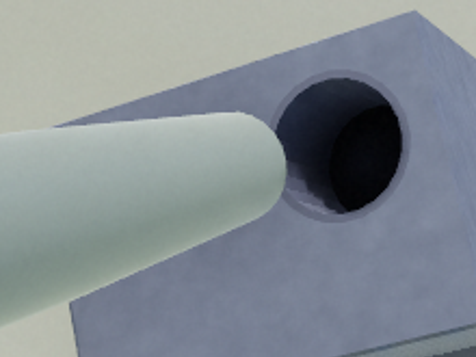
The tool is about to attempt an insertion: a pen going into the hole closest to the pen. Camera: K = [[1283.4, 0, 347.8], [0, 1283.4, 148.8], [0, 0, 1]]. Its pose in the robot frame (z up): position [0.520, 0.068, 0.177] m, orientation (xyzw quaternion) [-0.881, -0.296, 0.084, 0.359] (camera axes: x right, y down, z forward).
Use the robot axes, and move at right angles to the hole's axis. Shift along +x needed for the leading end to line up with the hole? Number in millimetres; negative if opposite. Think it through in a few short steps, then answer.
Move toward the bottom of the picture ≈ -4.9 mm, along [0.18, -0.73, -0.65]
Move to the far side ≈ 3.0 mm, along [-0.98, -0.14, -0.12]
x: -4.9 × 0.18 + 3.0 × -0.98 = -3.8 mm
Answer: -3.8
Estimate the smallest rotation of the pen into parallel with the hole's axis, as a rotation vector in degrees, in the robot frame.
[-10, -6, -5]
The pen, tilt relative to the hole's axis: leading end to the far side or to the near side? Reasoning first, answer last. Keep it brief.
Leading end at (243, 165)
30 mm back along its center line: (73, 208)
If it were straight, that would be at (63, 113)
The difference has a component of 34.7 px to the near side
At about 12.42 px/mm, that's 34.7 / 12.42 = 2.8 mm
Its rear end leans asin(2.8 / 30) = 5° that way, so its leading end points to the far side
Answer: Far side
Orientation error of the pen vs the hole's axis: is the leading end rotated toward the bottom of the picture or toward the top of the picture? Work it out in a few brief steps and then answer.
Leading end at (243, 165)
30 mm back along its center line: (73, 208)
If it were straight, that would be at (63, 113)
The difference has a component of 86.4 px toward the bottom of the picture
At about 14.49 px/mm, that's 86.4 / 14.49 = 6.0 mm
Its rear end leans asin(6.0 / 30) = 12° that way, so its leading end points toward the top of the picture
Answer: Up
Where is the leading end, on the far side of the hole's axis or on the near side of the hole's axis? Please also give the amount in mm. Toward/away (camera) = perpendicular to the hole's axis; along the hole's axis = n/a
Near side, 3.0 mm
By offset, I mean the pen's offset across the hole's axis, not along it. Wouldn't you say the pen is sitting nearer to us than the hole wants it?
Yes
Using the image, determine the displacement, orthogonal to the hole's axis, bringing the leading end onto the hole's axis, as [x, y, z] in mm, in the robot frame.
[-3.9, 3.2, 2.8]
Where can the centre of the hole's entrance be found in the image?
(336, 145)
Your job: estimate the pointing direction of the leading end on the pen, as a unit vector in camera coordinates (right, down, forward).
[0.31, -0.09, 0.95]
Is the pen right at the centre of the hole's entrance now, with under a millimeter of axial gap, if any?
No
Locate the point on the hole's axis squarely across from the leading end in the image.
(232, 105)
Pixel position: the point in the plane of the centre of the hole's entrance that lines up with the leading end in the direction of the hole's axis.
(346, 195)
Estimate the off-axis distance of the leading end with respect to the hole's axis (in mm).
5.7 mm
